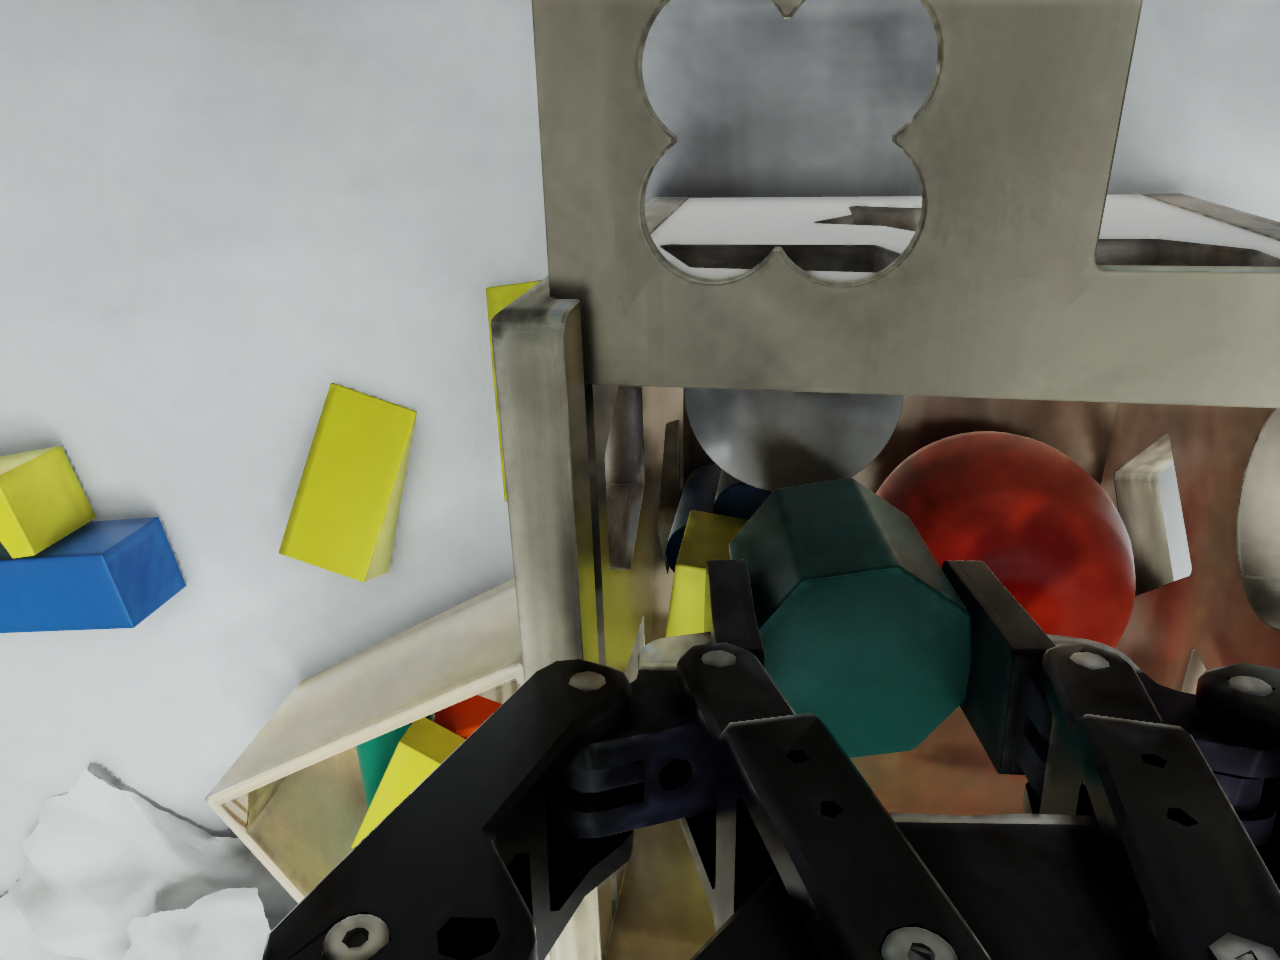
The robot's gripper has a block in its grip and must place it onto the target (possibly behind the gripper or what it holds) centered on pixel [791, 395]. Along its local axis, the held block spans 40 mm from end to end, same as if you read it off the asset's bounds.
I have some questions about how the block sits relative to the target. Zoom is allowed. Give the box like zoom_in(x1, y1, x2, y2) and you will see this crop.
zoom_in(440, 220, 1120, 900)
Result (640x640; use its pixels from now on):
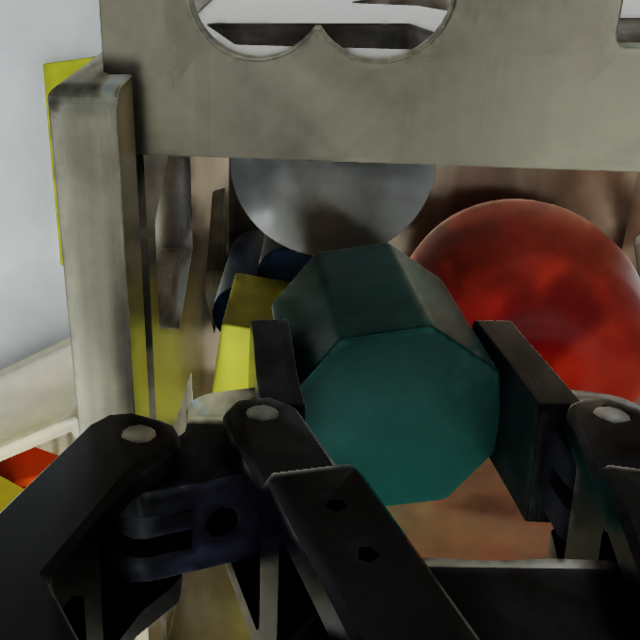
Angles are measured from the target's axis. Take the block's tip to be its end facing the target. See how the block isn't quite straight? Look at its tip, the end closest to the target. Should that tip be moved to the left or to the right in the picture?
Right
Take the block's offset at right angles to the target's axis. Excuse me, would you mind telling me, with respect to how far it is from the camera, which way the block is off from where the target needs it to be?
Too far from the camera
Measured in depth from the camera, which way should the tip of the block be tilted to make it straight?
Toward the camera
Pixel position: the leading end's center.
[359, 322]
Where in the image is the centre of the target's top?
[330, 164]
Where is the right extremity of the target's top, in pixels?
[437, 163]
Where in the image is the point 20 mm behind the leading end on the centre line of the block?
[374, 366]
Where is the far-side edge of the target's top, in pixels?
[330, 258]
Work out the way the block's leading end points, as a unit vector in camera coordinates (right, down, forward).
[0.03, -0.36, 0.93]
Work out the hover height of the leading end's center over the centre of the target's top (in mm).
31.5 mm
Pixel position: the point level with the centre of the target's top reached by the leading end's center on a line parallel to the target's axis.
[357, 263]
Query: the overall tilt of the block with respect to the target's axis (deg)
8 degrees
